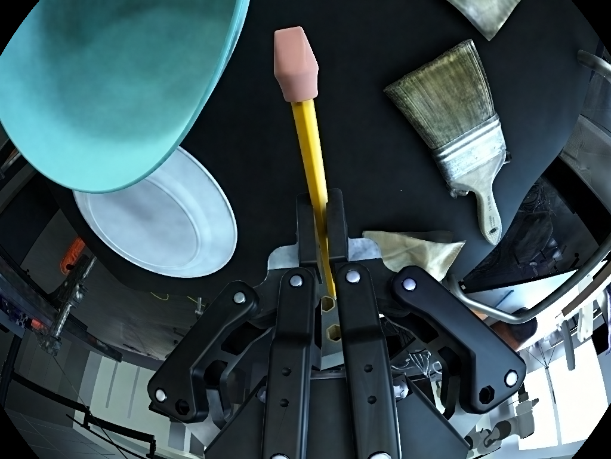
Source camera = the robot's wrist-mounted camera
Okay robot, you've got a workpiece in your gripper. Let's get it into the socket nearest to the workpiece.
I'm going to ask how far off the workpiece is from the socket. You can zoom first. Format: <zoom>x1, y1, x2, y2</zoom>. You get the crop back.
<zoom>280, 240, 380, 340</zoom>
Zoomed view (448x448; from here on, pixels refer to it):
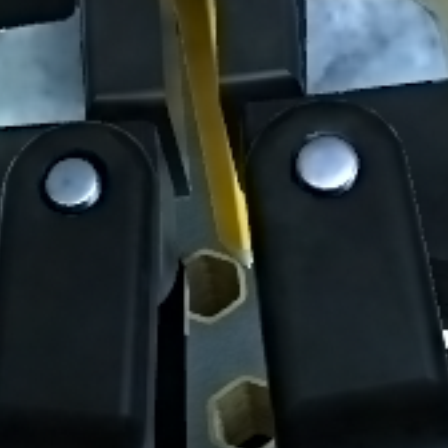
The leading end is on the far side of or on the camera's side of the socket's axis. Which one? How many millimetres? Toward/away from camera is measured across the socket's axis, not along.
3 mm to the camera's side
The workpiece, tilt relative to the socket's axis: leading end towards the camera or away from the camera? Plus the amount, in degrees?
2.7 degrees away
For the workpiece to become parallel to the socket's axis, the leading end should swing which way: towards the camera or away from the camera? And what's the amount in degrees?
2.7 degrees towards
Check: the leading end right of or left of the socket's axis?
Right
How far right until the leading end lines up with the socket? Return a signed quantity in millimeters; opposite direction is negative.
-7
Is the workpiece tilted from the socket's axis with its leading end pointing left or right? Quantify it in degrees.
1.0 degrees left
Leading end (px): (246, 267)
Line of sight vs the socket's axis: 27.3 degrees
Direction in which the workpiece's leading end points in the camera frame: [0.16, 0.66, 0.73]
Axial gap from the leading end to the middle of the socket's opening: 9 mm
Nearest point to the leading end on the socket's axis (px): (200, 262)
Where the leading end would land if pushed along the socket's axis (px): (250, 290)
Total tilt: 2.9 degrees
